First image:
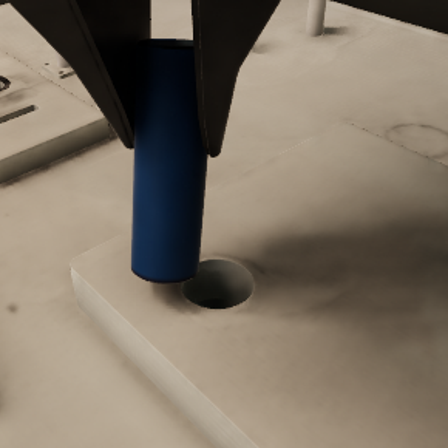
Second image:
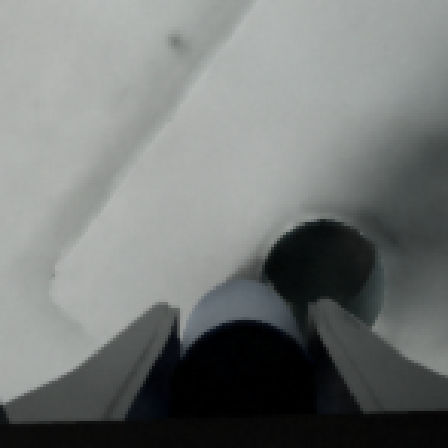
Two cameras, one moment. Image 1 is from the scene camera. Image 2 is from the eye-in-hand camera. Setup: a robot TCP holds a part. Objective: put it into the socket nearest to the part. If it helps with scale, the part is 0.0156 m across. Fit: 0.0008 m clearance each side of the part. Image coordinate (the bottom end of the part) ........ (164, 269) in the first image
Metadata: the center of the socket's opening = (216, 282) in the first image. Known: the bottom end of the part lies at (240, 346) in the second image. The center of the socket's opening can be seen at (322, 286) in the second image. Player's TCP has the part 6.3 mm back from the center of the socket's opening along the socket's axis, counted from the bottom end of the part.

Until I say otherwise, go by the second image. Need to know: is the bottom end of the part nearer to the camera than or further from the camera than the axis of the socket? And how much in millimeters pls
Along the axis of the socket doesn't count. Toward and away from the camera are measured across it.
Further, 4.3 mm
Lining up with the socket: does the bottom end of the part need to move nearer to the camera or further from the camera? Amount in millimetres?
Nearer, 4.3 mm
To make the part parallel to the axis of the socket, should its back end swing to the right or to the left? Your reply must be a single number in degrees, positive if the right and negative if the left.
-2
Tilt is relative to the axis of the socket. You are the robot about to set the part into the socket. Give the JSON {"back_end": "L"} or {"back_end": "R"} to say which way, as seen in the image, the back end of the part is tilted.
{"back_end": "R"}
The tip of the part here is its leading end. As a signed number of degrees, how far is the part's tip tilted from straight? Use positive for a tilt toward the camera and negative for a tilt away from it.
-17°
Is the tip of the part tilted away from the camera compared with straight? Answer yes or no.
yes
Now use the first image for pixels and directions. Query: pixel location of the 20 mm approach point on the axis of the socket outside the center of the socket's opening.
(217, 214)
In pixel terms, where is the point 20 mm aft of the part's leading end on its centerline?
(169, 186)
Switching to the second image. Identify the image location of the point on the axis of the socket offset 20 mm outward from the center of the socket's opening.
(330, 354)
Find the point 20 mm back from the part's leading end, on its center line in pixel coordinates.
(241, 368)
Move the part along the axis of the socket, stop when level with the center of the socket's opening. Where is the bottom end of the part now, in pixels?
(241, 324)
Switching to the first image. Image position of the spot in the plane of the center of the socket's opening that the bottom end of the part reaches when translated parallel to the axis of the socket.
(165, 289)
